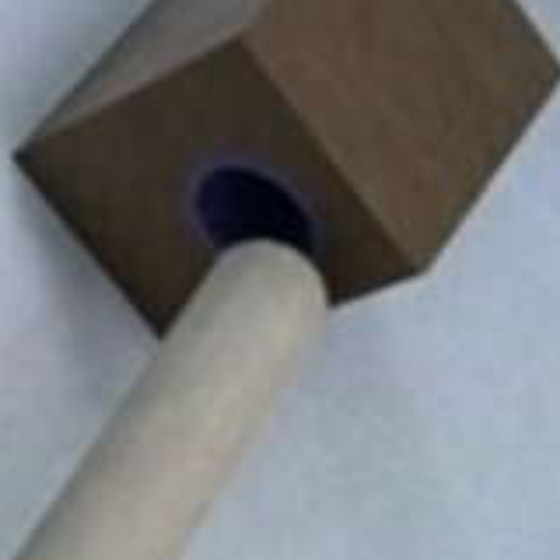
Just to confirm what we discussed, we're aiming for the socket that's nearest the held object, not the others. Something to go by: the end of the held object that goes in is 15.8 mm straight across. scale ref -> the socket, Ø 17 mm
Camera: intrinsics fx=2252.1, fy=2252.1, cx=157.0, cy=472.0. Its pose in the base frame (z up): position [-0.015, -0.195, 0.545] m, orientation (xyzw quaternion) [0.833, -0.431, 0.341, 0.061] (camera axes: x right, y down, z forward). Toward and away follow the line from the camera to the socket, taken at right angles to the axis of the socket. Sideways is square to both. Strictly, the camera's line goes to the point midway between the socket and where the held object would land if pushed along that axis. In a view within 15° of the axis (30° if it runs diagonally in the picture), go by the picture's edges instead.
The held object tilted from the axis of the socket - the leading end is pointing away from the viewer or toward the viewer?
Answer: Away
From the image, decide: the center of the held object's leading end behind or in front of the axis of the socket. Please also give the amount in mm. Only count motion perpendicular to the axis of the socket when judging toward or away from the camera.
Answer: 1.2 mm behind
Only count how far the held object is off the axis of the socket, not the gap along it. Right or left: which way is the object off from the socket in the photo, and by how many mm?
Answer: Right, 7.2 mm
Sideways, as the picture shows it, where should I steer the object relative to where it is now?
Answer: Further left
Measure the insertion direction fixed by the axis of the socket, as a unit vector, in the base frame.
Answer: [0.99, -0.15, 0.00]
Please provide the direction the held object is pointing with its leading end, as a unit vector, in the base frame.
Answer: [0.98, -0.15, -0.13]
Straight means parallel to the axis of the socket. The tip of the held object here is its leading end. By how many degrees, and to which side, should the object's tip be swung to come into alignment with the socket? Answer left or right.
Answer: 3 degrees, right
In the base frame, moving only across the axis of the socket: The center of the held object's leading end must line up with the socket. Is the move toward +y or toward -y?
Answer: +y
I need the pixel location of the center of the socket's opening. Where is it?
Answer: (253, 221)
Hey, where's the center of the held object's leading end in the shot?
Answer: (275, 284)
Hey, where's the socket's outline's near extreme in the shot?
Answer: (280, 185)
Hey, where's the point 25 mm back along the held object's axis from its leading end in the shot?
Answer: (199, 402)
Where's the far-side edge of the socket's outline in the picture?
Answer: (228, 255)
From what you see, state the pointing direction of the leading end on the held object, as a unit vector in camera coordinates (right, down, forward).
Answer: [0.41, -0.63, 0.66]
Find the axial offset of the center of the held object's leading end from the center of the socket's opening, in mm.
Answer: 5.1
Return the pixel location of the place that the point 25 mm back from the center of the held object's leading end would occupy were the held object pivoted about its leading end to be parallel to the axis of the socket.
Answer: (180, 408)
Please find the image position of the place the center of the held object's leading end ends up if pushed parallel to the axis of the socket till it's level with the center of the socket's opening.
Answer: (293, 260)
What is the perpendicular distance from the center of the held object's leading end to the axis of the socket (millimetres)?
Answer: 7.3
